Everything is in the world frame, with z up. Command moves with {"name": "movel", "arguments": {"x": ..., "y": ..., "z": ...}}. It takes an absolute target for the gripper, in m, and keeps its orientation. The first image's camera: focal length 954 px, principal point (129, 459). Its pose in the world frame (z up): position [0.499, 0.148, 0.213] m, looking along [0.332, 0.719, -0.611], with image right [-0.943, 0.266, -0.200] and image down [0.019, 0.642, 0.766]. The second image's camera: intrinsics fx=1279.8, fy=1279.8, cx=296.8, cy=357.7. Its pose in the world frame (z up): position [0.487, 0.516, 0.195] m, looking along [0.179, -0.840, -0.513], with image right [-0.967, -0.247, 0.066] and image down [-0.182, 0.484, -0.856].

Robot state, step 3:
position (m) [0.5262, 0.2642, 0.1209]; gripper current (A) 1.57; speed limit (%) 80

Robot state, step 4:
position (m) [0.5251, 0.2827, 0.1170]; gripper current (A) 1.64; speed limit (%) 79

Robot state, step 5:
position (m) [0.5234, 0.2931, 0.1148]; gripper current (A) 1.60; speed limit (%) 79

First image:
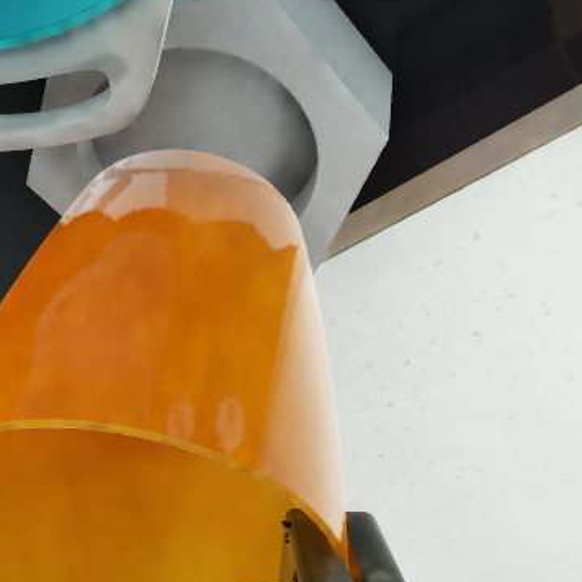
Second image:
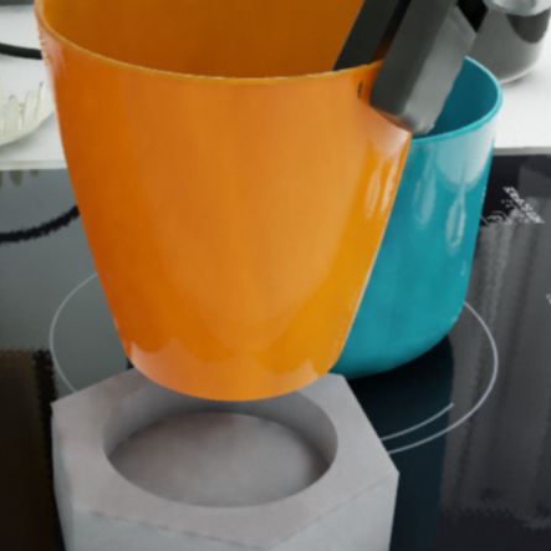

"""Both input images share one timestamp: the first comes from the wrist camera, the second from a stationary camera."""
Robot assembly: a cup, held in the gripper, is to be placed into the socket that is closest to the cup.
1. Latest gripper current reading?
1.60 A
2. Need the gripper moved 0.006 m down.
{"name": "movel", "arguments": {"x": 0.5234, "y": 0.2931, "z": 0.1088}}
